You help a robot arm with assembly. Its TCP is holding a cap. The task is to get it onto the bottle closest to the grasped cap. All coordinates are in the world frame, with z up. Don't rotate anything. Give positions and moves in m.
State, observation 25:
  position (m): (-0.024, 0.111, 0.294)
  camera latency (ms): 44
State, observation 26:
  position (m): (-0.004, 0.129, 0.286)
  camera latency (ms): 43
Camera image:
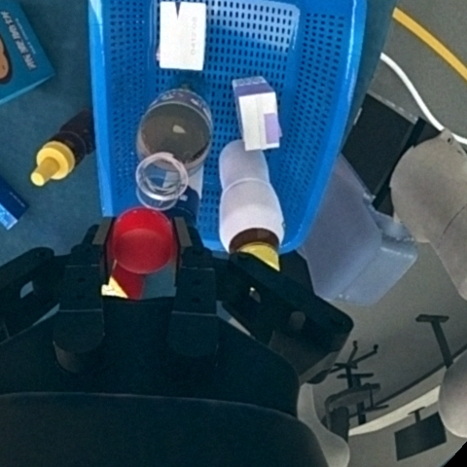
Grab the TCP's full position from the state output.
(-0.004, 0.129, 0.286)
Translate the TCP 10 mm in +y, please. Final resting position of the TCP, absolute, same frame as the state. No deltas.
(-0.004, 0.139, 0.286)
